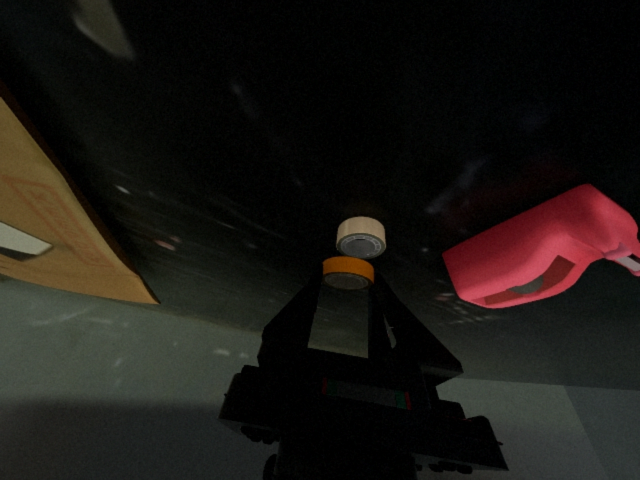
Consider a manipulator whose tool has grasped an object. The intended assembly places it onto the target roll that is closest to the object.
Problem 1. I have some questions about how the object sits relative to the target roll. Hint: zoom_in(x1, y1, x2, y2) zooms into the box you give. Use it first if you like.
zoom_in(300, 200, 410, 310)
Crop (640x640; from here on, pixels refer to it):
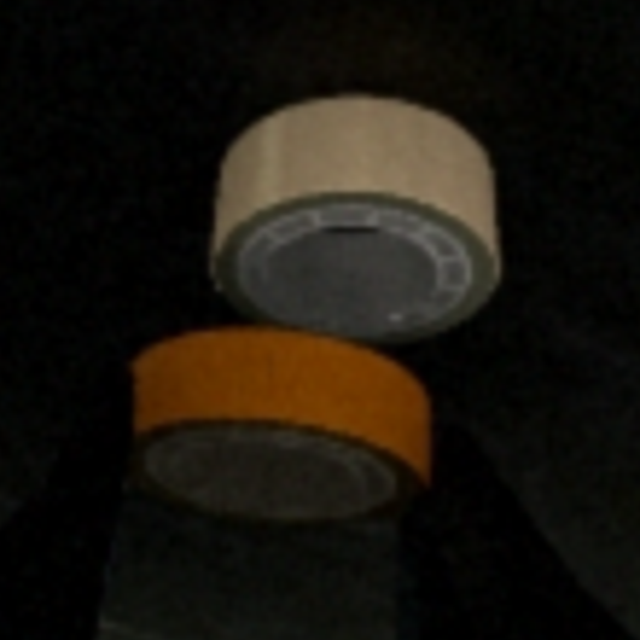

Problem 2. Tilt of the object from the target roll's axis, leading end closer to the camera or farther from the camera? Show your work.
Leading end at [274, 395]
10 mm back along its center line: [269, 461]
If it were straight, that would be at [270, 459]
The difference has a component of 2.5 px farther from the camera
At about 3.1 px/mm, that's 2.5 / 3.1 = 0.8 mm
Its rear end leans asin(0.8 / 10) = 5° that way, so its leading end points closer to the camera
Answer: Closer

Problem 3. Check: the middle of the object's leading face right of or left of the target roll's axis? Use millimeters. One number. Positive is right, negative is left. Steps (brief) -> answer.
Leading end at [274, 395], target roll at [351, 275]
Gap along the axis ≈ 19.6 mm
Pushed straight on, it lands at [280, 282]
Its miss has a component of 70.1 px left
Scale that way ≈ 6.68 px/mm
Offset = 70.1 / 6.68 = 10.5 mm
Answer: -10.5

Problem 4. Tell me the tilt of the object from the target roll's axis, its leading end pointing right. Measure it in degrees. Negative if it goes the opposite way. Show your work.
Leading end at [274, 395]
10 mm back along its center line: [269, 461]
If it were straight, that would be at [270, 459]
The difference has a component of 1.6 px left
At about 7.27 px/mm, that's 1.6 / 7.27 = 0.2 mm
Its rear end leans asin(0.2 / 10) = 1° that way, so its leading end points right
Answer: 1
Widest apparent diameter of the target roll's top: 285 px
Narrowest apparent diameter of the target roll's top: 157 px
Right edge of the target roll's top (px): [498, 281]
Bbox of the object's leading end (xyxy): [127, 327, 427, 450]
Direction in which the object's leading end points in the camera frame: [0.14, -0.85, 0.51]
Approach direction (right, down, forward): [0.13, -0.81, 0.58]
